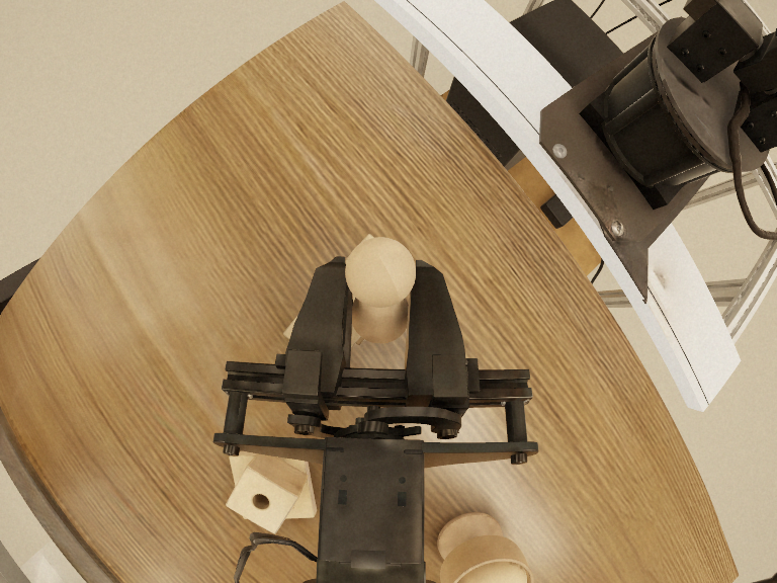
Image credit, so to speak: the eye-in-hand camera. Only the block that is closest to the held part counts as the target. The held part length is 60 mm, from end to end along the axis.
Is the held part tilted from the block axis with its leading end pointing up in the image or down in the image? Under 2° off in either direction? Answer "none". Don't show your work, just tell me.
down
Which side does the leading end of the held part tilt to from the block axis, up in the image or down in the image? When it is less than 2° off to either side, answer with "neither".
down
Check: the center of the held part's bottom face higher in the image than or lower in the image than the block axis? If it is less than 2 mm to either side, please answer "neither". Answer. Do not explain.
lower
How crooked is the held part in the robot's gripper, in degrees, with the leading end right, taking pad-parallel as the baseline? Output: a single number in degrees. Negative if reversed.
-1
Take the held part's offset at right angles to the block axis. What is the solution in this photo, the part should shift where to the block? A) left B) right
A
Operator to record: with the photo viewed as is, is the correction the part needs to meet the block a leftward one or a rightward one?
Leftward
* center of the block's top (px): [348, 303]
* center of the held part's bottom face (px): [380, 314]
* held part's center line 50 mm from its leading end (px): [380, 272]
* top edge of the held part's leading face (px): [380, 286]
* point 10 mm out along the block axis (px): [346, 303]
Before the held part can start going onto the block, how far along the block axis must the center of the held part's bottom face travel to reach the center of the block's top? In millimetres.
Hard to tell from nearly end-on: roughly 11 to 30 mm. A side view would settle it.
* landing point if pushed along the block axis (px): [380, 313]
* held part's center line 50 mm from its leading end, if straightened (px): [381, 317]
